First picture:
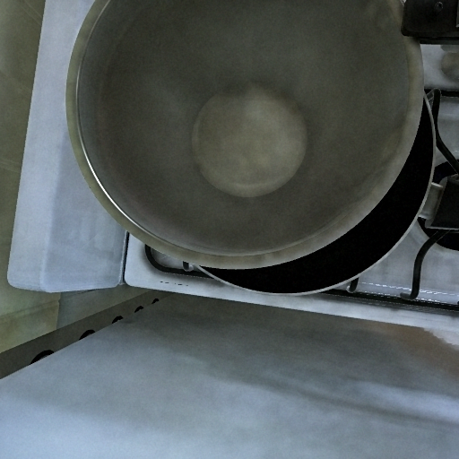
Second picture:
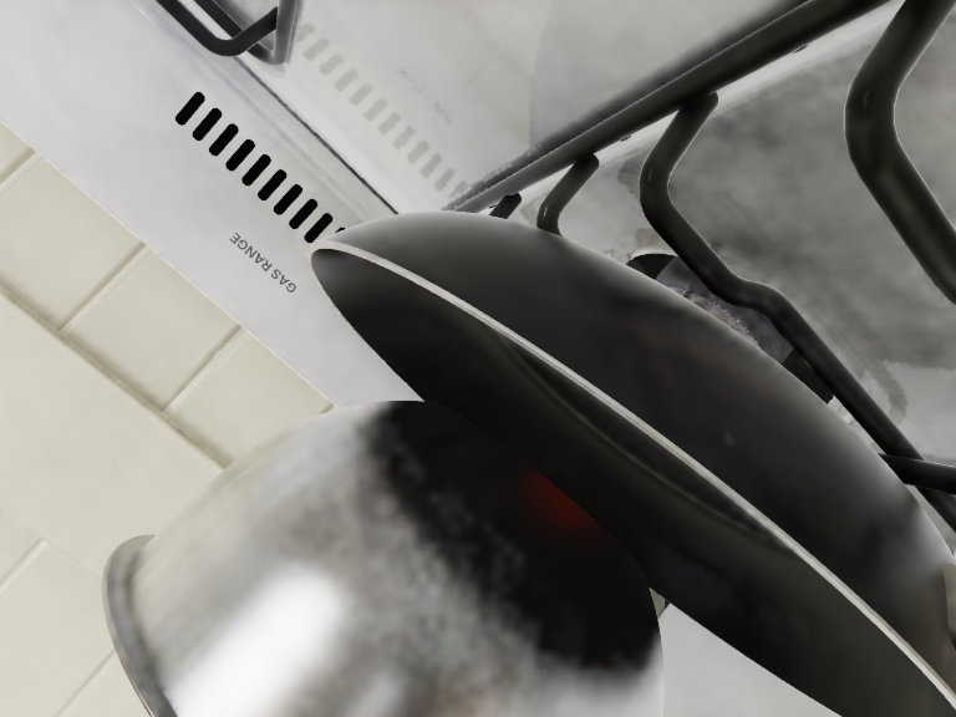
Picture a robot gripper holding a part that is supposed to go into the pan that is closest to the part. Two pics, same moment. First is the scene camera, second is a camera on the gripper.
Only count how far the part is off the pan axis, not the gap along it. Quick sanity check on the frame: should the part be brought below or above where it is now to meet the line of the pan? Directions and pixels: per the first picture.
Below
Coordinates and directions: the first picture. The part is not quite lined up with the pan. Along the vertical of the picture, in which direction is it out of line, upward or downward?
Upward
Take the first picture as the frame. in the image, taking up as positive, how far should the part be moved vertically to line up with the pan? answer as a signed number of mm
-8 mm
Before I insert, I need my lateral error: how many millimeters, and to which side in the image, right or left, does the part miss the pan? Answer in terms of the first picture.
30 mm, left
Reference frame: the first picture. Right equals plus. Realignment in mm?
30 mm
